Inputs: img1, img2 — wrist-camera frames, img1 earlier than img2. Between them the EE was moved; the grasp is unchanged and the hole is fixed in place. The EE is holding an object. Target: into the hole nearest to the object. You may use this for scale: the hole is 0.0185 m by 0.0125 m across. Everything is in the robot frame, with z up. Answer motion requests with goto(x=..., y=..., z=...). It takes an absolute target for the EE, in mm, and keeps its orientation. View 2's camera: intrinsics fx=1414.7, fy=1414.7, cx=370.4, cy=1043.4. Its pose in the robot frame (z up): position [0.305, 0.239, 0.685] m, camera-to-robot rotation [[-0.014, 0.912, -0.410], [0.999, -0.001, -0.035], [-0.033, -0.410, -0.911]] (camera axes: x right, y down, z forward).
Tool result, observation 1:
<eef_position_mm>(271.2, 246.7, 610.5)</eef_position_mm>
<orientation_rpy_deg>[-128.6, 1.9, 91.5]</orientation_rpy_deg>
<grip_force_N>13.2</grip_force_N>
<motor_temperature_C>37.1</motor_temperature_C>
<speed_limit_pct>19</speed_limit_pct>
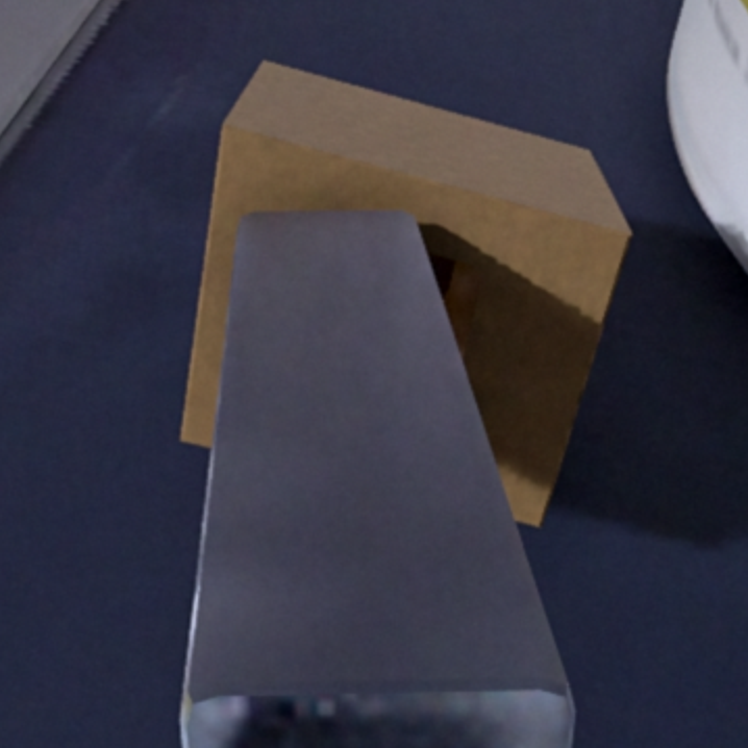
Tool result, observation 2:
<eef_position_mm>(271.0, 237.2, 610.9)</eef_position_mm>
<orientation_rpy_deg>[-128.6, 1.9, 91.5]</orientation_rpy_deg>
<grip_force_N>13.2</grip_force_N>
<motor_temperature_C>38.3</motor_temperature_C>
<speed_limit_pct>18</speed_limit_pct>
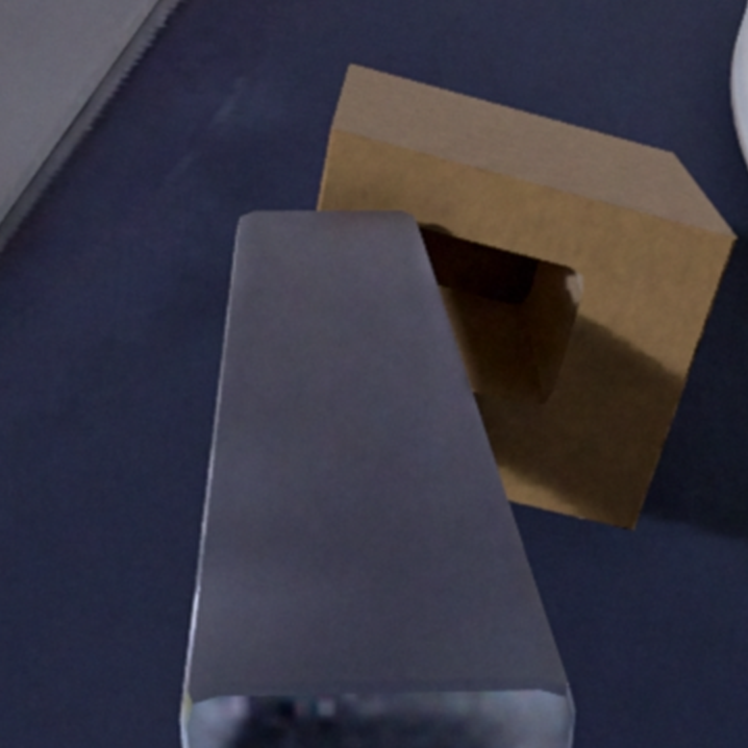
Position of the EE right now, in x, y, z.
(271.0, 237.2, 610.9)

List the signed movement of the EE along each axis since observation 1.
(-0.2, -9.5, 0.4)

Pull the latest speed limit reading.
18%
